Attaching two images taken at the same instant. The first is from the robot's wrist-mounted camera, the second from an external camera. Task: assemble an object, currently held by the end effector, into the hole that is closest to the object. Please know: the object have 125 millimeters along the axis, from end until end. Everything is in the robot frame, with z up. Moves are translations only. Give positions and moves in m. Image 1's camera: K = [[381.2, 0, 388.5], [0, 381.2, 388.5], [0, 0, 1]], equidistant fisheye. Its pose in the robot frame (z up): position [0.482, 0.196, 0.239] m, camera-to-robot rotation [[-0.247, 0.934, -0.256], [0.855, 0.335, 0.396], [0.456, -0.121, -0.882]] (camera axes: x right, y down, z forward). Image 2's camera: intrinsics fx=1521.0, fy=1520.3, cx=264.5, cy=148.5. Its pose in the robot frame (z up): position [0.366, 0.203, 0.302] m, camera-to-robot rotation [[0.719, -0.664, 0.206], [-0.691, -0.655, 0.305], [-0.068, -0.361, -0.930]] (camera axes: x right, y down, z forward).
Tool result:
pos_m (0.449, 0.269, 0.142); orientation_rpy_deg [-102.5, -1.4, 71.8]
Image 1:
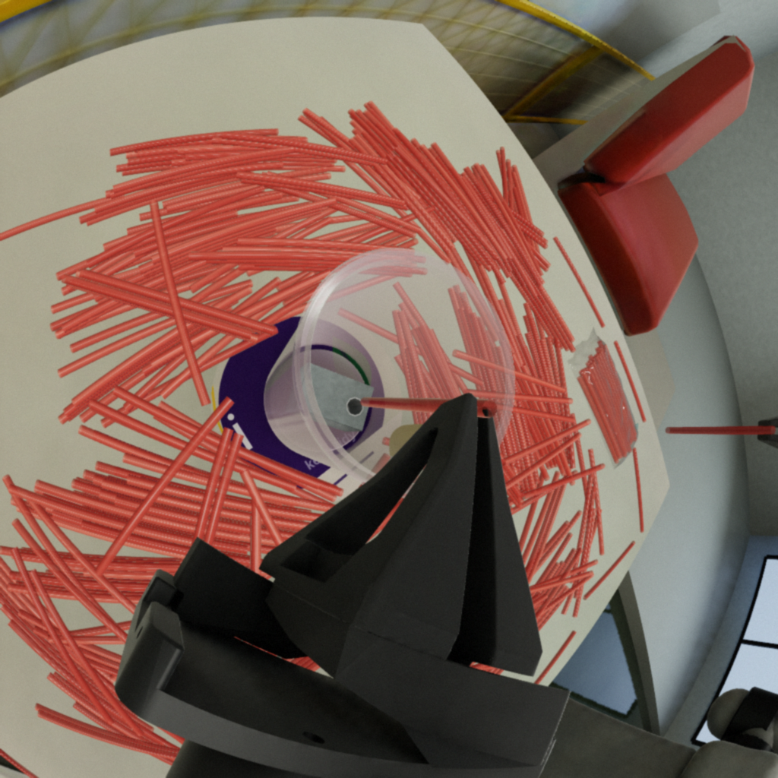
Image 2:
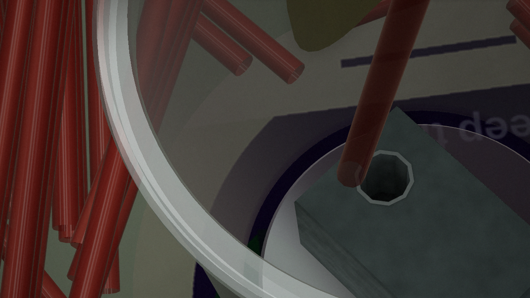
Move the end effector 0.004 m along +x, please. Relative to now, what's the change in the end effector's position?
(0.004, 0.000, 0.000)
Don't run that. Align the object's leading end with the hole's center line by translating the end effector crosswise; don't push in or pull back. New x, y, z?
(0.453, 0.264, 0.142)
